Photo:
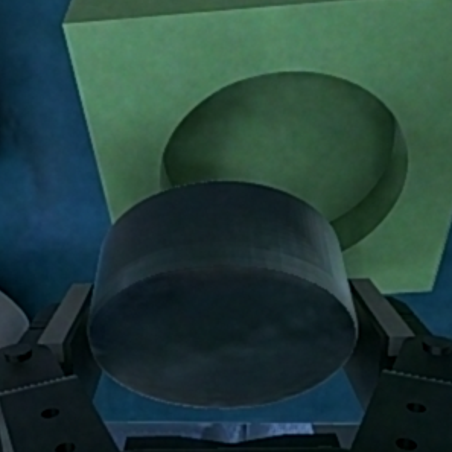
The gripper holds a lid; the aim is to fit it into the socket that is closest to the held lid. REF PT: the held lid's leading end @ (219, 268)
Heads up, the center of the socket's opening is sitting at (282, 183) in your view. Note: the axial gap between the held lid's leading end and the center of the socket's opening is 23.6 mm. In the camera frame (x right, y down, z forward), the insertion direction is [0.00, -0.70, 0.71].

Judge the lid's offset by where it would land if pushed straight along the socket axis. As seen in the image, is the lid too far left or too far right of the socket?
Too far left

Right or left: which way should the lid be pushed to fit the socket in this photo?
It should be pushed to the right.

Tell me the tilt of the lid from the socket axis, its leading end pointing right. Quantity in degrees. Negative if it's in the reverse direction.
0

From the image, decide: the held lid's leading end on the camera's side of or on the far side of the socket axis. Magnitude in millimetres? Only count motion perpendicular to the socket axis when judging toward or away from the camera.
6.5 mm to the far side

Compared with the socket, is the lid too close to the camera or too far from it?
Too far
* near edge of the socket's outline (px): (277, 70)
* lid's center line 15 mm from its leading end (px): (221, 316)
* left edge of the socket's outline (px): (160, 195)
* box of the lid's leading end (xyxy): [99, 179, 340, 333]
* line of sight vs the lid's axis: 51 degrees
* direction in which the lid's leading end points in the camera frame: [0.00, -0.75, 0.66]
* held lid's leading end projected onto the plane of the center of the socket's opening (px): (217, 207)
